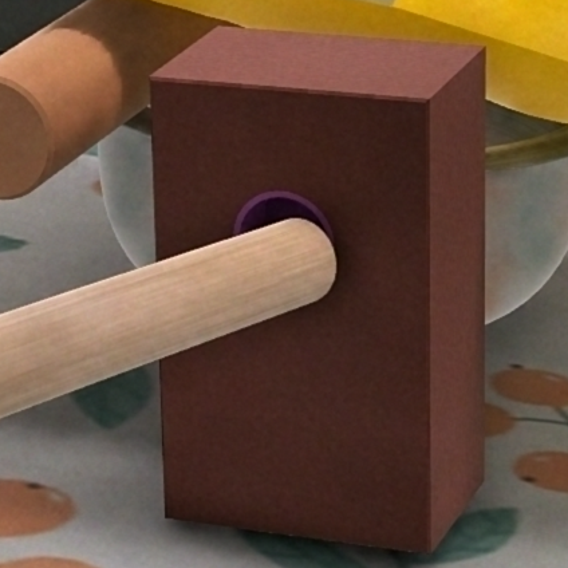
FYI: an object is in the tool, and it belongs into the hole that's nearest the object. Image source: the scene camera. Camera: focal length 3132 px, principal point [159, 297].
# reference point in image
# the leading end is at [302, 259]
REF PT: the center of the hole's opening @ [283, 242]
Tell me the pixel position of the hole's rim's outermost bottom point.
[282, 286]
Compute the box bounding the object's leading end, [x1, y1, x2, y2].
[267, 217, 338, 301]
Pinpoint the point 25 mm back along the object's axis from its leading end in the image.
[230, 285]
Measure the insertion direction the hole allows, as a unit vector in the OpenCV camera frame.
[0.37, -0.33, 0.87]
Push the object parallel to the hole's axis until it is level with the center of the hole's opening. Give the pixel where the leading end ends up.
[309, 253]
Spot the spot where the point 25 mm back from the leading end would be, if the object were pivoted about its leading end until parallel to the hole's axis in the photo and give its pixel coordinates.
[258, 302]
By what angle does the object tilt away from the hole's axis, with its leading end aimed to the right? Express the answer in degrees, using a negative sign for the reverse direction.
14
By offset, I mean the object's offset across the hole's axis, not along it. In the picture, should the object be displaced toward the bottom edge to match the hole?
No
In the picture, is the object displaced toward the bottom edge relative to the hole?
Yes
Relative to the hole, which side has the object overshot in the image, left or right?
Right
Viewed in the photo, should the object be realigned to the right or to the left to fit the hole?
Left
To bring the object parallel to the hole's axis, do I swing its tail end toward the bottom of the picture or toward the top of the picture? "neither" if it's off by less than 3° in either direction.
down
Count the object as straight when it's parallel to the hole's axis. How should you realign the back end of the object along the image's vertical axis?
Tilt it down
